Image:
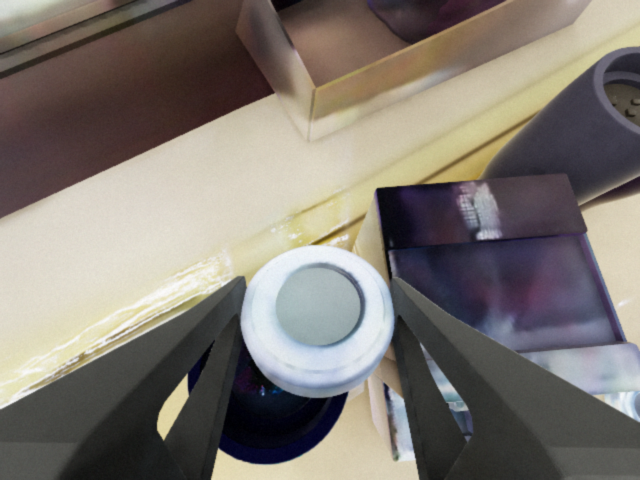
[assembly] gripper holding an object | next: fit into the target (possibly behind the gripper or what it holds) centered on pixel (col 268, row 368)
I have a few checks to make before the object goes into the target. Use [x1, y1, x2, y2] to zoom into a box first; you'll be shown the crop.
[100, 120, 460, 480]
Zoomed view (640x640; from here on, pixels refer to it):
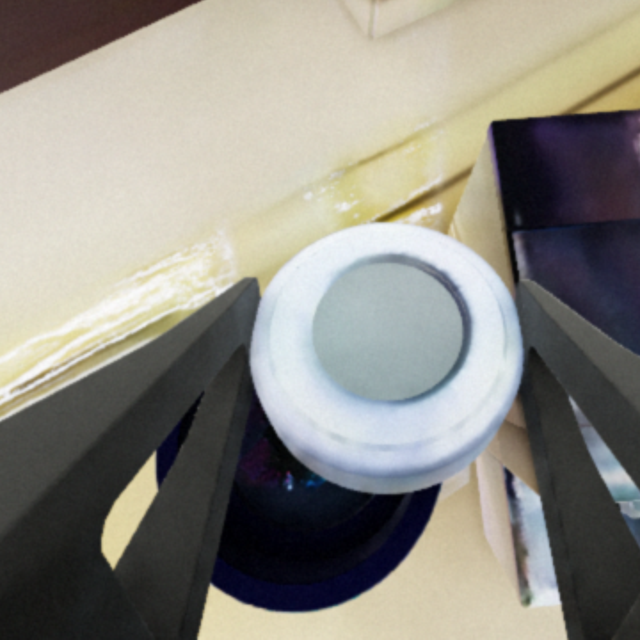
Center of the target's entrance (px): [300, 441]
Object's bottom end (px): [386, 353]
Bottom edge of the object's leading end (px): [387, 494]
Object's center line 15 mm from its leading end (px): [387, 323]
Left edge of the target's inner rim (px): [178, 441]
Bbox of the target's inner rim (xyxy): [177, 318, 421, 584]
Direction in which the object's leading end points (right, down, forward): [-0.01, 0.65, 0.76]
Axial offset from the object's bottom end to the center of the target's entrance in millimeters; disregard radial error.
Can't tell exactly from nearly end-on: probably 9 to 25 mm. A side view would help.
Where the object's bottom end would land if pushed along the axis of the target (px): [387, 355]
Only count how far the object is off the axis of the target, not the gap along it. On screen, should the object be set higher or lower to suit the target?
lower
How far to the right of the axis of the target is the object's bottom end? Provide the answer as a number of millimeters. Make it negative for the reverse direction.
22.2
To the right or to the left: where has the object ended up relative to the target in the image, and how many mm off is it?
To the right, 22.2 mm
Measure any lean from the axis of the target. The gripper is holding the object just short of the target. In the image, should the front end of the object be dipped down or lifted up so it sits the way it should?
up
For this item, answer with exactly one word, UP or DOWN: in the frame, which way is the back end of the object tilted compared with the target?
UP
